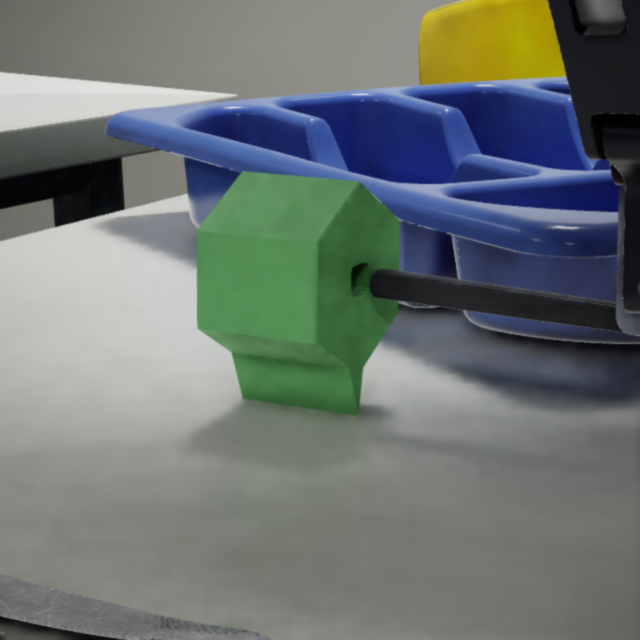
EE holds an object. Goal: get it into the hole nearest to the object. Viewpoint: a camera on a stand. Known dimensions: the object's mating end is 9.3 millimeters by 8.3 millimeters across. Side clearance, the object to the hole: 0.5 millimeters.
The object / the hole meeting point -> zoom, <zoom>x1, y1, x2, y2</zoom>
<zoom>320, 200, 480, 360</zoom>
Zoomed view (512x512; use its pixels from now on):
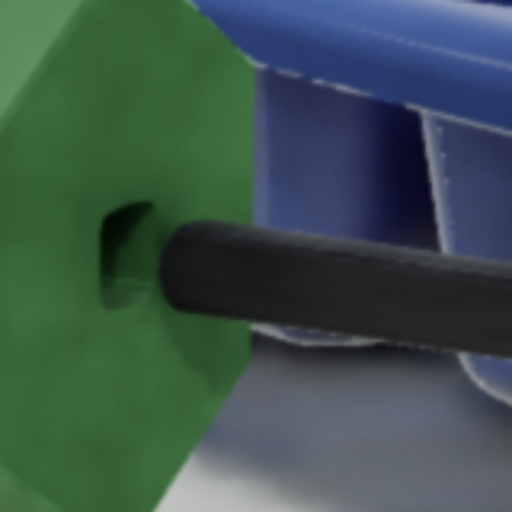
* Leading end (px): (175, 261)
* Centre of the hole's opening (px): (127, 255)
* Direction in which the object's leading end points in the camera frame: [-0.87, -0.15, 0.47]
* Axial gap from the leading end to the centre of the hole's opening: 2.2 mm
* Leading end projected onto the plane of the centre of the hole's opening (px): (153, 259)
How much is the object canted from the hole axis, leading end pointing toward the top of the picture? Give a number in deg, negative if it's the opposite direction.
2
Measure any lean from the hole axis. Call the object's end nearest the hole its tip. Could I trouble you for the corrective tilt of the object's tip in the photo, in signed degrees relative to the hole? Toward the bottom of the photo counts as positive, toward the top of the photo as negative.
+2°
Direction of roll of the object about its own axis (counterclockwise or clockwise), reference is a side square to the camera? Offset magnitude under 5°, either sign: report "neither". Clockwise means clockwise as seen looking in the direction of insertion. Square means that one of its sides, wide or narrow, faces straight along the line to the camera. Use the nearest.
Counterclockwise
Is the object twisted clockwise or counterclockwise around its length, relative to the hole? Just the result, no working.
Clockwise
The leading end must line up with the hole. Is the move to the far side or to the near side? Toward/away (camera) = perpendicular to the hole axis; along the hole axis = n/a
Near side
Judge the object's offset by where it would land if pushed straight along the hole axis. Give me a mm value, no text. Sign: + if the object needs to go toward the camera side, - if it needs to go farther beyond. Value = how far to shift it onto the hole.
4.9
